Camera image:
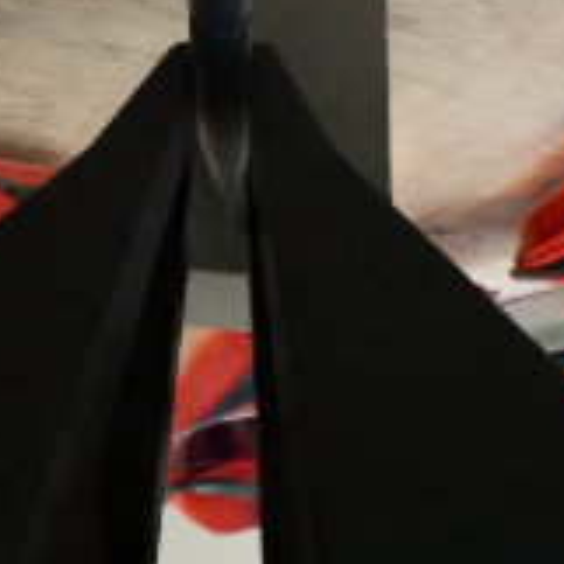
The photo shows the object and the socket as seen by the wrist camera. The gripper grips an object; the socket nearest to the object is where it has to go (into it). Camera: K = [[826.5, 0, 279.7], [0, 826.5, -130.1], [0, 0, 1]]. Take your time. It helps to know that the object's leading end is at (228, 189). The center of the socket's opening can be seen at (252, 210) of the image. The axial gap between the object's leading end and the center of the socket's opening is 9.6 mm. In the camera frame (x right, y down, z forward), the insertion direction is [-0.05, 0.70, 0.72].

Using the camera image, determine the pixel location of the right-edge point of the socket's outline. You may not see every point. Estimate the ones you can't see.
(277, 211)
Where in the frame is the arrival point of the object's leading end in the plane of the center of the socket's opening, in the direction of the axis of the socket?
(228, 211)
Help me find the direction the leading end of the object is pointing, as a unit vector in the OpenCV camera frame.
[-0.02, 0.69, 0.72]
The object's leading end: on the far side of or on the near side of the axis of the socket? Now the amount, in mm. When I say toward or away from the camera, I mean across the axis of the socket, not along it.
near side, 0.4 mm
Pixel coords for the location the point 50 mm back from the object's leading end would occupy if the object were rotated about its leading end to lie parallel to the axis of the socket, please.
(232, 22)
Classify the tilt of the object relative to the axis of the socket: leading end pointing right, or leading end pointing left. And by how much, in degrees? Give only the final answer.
right, 2°
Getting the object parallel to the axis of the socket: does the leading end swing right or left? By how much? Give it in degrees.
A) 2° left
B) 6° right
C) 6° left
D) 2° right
A
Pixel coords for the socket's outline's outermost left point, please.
(227, 209)
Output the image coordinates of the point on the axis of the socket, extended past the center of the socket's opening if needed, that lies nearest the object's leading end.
(254, 187)
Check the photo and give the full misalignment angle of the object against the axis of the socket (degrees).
2°
